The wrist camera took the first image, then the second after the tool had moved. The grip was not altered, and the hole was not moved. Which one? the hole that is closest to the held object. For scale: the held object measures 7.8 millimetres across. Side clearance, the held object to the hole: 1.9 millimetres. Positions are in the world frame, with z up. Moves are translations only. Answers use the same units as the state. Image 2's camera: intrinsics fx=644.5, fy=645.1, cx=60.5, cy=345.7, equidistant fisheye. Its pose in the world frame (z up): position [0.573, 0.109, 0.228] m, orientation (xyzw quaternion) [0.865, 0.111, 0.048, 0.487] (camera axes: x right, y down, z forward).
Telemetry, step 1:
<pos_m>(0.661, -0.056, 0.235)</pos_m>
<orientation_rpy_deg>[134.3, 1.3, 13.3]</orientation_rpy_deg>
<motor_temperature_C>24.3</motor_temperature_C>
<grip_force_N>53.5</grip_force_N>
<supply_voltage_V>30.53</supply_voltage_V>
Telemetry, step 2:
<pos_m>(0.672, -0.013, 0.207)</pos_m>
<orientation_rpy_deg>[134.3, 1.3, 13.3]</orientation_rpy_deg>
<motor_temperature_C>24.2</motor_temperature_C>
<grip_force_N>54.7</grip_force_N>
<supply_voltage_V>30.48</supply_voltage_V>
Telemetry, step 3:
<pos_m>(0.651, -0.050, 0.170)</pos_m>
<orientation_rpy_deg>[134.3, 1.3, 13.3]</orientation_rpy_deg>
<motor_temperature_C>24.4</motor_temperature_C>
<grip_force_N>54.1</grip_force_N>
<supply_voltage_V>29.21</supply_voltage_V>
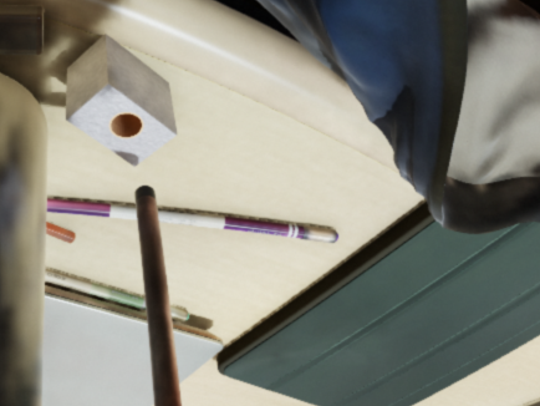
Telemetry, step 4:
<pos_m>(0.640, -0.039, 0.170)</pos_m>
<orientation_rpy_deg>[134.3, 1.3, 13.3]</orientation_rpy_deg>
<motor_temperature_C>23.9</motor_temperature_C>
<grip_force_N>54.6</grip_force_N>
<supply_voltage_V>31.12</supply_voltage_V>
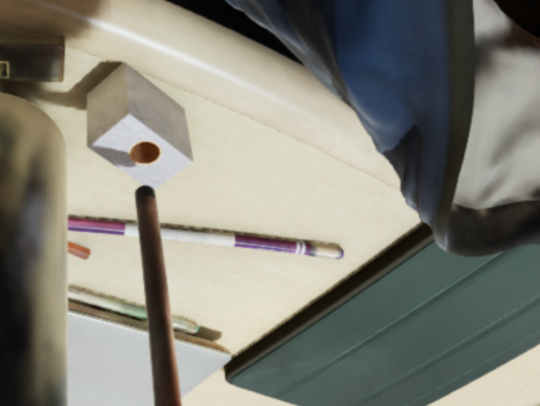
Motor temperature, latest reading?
23.9 C
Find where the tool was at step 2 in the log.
(0.672, -0.013, 0.207)
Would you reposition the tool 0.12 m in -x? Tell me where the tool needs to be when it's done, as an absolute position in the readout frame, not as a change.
(0.520, -0.039, 0.170)
